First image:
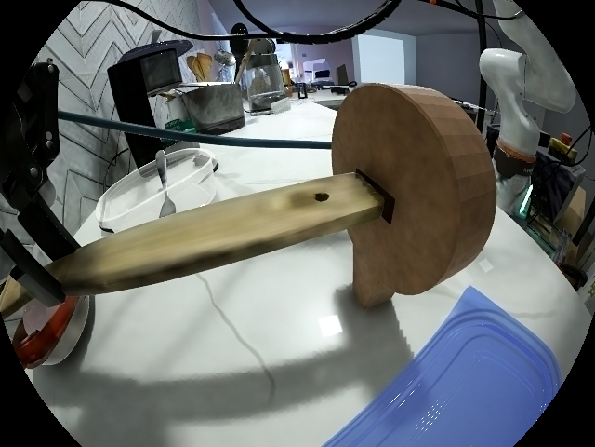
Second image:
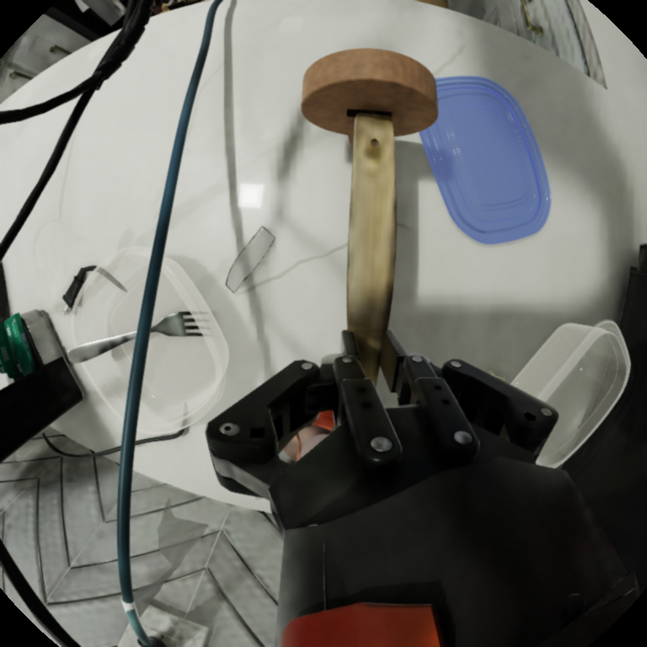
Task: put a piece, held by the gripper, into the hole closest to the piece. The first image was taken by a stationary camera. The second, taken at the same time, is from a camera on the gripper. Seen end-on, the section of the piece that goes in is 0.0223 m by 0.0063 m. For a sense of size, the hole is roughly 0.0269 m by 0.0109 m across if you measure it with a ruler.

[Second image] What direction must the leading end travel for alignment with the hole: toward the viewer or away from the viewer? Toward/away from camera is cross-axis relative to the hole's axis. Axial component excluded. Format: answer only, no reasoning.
Away

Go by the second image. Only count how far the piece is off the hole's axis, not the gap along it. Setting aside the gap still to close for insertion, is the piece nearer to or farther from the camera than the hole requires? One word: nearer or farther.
nearer

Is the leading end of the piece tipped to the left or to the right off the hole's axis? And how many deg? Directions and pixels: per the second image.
1 deg right

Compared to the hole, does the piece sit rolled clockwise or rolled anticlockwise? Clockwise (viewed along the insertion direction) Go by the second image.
Clockwise

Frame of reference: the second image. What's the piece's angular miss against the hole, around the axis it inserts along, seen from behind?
5 degrees clockwise
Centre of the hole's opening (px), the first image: (372, 193)
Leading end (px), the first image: (371, 192)
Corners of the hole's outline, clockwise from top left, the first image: (355, 167), (395, 199), (390, 225), (355, 190)
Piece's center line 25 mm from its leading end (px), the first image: (304, 207)
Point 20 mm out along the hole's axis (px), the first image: (323, 205)
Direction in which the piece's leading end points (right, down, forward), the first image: [0.96, -0.23, 0.13]
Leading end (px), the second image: (373, 115)
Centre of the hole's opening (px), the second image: (369, 114)
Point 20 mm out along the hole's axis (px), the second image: (369, 143)
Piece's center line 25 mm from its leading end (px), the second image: (372, 153)
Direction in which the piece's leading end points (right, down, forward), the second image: [0.06, -0.97, -0.25]
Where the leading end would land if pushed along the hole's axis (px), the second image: (373, 112)
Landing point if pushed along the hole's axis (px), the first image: (376, 191)

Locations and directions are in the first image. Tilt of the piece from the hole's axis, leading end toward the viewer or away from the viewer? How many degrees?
1 deg toward

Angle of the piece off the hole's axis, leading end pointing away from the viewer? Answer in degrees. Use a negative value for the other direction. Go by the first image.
-1
